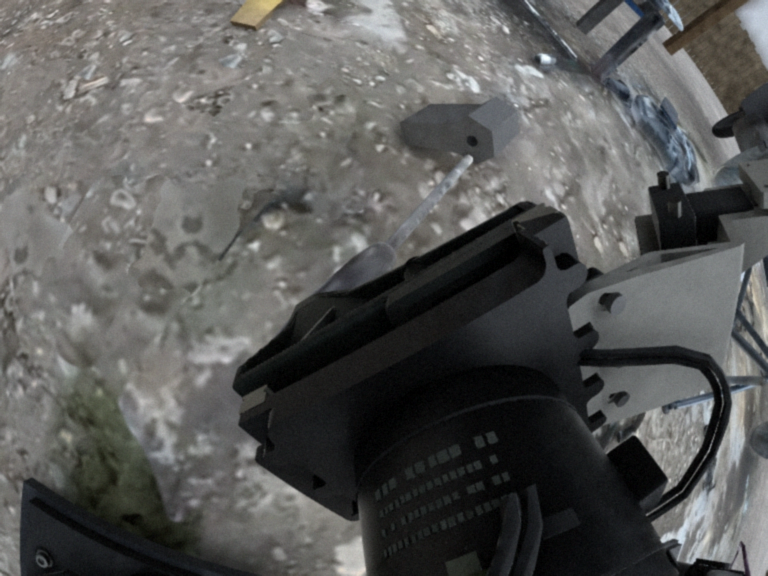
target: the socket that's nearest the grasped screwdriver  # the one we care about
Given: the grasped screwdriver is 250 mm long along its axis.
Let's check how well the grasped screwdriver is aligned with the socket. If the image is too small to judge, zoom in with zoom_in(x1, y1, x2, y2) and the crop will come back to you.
zoom_in(420, 110, 520, 210)
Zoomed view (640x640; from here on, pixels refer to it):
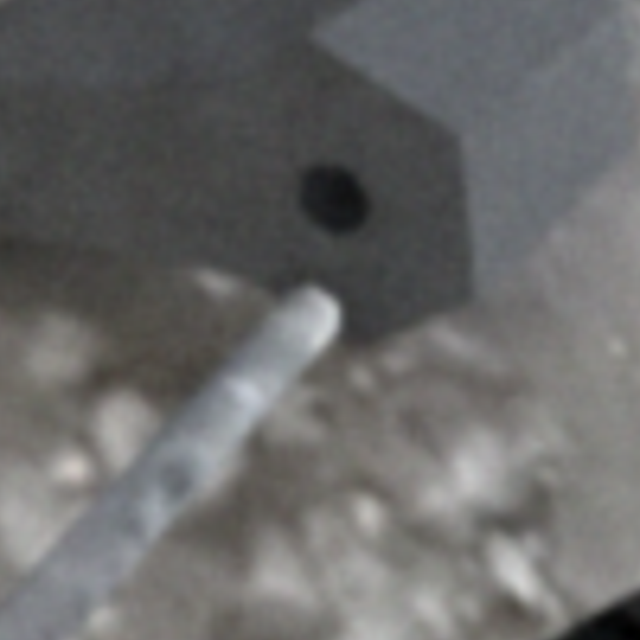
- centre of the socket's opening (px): (333, 199)
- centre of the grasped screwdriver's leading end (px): (311, 313)
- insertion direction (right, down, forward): [0.62, -0.66, 0.42]
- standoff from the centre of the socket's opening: 9.9 mm
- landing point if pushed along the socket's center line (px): (345, 283)
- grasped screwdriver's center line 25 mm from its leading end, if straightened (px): (220, 396)
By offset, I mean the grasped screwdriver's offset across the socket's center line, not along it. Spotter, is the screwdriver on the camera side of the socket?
No
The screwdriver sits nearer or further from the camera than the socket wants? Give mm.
Further, 8.6 mm.
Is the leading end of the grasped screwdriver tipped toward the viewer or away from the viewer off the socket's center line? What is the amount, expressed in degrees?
7.7° away
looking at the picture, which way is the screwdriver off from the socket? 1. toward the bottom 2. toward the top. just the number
1
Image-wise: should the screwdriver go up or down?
Up
